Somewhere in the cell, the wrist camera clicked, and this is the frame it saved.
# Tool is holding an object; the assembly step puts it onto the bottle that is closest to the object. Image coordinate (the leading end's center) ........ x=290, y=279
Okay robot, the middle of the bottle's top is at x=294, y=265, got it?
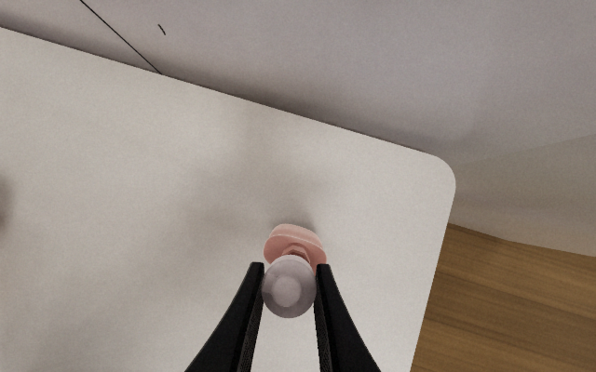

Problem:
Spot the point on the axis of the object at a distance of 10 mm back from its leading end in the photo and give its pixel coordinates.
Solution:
x=289, y=285
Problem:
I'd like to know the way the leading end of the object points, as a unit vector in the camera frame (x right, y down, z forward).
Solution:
[0.01, 0.14, 0.99]
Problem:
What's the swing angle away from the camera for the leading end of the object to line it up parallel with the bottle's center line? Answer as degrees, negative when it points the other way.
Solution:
-3.9
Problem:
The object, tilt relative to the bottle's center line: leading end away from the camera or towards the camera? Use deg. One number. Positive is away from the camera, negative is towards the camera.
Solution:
+3.9
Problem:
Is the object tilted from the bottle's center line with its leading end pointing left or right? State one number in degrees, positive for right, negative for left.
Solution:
+0.4
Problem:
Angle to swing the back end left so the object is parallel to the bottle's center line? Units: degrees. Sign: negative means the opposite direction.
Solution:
-0.4
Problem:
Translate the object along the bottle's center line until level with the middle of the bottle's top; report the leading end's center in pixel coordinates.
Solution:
x=291, y=265
